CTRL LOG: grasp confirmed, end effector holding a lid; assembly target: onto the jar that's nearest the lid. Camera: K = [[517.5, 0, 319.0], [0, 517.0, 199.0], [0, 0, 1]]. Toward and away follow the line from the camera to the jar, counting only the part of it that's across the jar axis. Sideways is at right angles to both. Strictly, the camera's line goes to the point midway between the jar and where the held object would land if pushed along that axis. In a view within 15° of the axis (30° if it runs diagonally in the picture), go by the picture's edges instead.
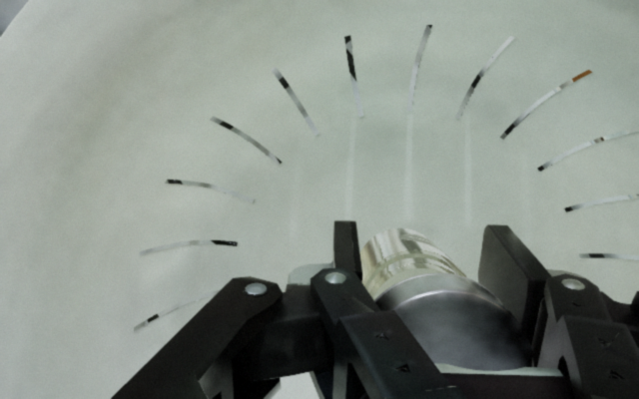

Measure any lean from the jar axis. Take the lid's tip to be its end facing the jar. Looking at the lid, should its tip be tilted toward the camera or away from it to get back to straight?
away

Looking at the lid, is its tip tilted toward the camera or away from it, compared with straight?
toward

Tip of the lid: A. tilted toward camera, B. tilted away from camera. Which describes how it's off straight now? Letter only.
A

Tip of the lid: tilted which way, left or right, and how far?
2° to the left

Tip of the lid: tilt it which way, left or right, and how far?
2° to the right
